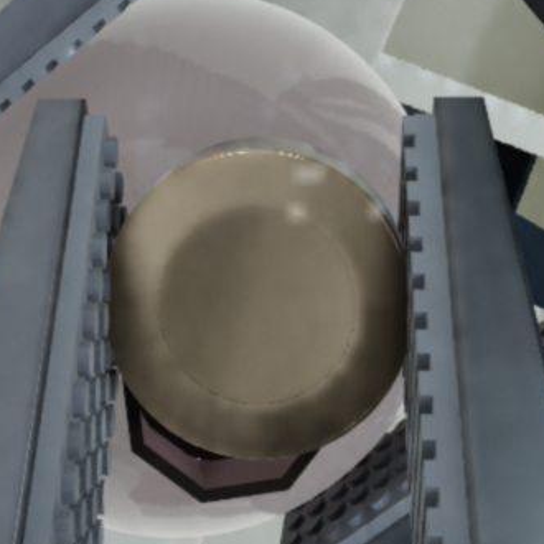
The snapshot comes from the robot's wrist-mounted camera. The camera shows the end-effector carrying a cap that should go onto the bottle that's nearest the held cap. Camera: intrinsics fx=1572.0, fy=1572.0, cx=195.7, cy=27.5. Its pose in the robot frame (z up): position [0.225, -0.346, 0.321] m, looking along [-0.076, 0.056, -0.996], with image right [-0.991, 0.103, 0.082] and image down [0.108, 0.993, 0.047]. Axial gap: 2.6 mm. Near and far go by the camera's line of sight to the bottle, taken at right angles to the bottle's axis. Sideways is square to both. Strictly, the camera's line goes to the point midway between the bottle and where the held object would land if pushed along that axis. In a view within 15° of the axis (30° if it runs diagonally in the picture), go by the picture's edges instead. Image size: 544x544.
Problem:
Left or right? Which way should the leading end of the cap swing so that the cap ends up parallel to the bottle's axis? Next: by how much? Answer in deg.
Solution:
left, 8°
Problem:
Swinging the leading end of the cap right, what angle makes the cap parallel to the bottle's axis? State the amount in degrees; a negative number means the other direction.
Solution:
-8
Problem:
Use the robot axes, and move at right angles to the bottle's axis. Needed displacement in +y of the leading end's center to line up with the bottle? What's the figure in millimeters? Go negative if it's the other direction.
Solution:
12
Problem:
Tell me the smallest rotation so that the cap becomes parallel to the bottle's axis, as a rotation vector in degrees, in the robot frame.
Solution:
[-4, -9, 0]
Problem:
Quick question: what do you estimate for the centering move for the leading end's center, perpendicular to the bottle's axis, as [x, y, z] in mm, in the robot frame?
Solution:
[4.1, 11.9, 0.0]
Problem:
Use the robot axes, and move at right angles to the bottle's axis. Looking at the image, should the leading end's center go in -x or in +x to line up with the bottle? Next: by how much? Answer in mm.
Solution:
+x, 4 mm
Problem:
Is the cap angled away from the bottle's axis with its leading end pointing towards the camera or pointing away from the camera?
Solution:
away
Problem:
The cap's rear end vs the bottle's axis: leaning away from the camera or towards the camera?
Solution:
towards
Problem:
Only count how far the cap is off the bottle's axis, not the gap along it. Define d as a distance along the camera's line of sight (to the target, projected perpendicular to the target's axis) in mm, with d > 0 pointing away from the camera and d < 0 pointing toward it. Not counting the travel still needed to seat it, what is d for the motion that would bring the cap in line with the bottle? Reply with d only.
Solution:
10
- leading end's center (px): [263, 279]
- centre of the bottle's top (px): [233, 391]
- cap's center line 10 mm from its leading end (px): [259, 296]
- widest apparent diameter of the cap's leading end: 289 px
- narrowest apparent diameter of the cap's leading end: 283 px
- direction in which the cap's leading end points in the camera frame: [0.08, 0.00, 1.00]
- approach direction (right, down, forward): [-0.08, -0.05, 1.00]
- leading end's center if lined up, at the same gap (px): [235, 399]
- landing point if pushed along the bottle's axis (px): [260, 274]
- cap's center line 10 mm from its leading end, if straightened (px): [276, 301]
